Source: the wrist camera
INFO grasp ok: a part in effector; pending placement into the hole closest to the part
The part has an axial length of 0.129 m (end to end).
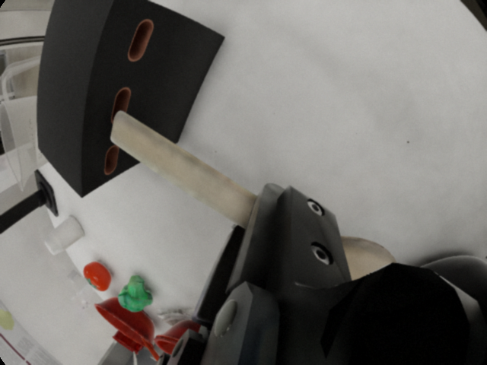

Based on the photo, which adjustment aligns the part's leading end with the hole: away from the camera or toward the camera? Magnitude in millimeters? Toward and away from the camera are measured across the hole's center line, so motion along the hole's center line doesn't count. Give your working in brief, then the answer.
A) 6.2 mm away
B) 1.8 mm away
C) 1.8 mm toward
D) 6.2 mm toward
Leading end at [115, 125], hole at [120, 106]
Gap along the axis ≈ 8.2 mm
Pushed straight in, it lands at [102, 116]
Its miss has a component of 9.6 px toward the camera
Scale that way ≈ 1.56 px/mm
Offset = 9.6 / 1.56 = 6.2 mm
Answer: A
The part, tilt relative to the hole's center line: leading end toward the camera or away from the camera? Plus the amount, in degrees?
3° toward
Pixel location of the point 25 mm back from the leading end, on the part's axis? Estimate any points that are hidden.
[166, 160]
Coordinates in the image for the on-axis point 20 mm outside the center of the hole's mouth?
[154, 128]
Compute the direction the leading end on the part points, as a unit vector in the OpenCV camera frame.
[-0.85, -0.53, -0.05]
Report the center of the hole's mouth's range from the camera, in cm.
9.0 cm
